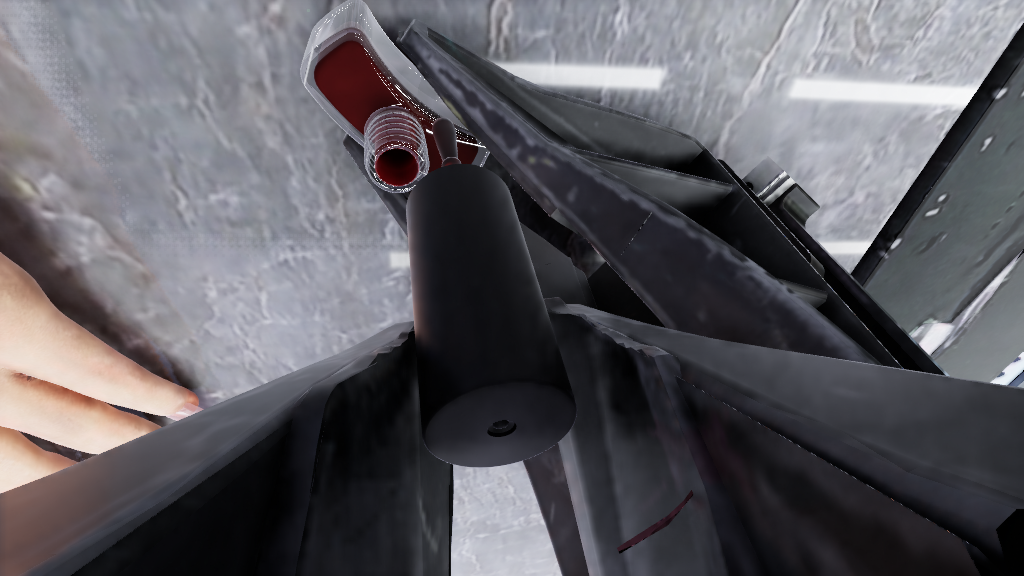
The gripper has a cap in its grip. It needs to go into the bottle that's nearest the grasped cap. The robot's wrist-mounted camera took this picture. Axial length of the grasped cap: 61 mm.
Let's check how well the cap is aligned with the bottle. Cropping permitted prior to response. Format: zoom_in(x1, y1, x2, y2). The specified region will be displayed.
zoom_in(360, 50, 560, 250)
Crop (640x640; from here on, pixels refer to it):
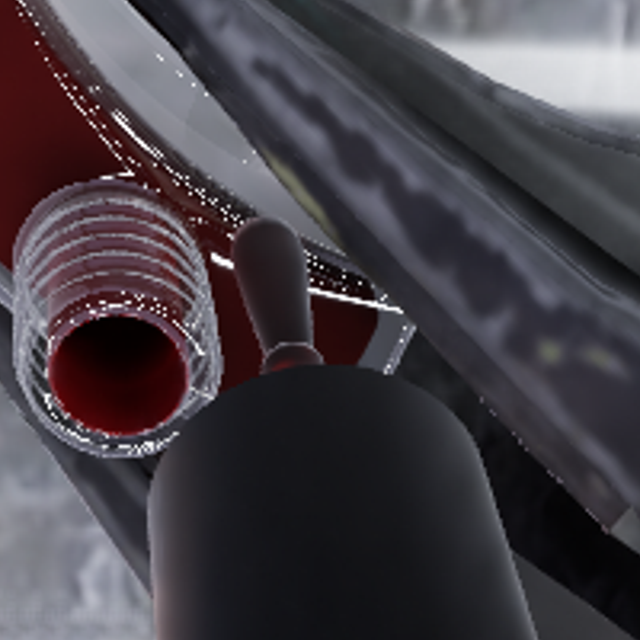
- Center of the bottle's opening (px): (118, 376)
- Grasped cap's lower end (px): (265, 242)
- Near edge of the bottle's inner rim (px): (112, 317)
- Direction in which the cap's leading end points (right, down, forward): [-0.18, -0.69, 0.70]
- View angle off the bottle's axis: 29 degrees
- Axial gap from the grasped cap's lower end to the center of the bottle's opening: 1 mm
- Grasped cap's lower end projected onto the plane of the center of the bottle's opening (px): (264, 236)
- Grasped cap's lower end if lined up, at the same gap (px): (119, 383)
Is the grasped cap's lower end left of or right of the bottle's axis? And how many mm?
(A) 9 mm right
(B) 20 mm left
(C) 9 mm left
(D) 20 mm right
A
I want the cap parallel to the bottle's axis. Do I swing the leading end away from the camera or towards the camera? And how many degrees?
3 degrees away
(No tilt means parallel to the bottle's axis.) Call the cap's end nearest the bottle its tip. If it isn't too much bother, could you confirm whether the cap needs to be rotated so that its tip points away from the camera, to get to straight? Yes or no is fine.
Yes
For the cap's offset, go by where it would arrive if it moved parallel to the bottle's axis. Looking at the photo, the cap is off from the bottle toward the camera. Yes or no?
Yes
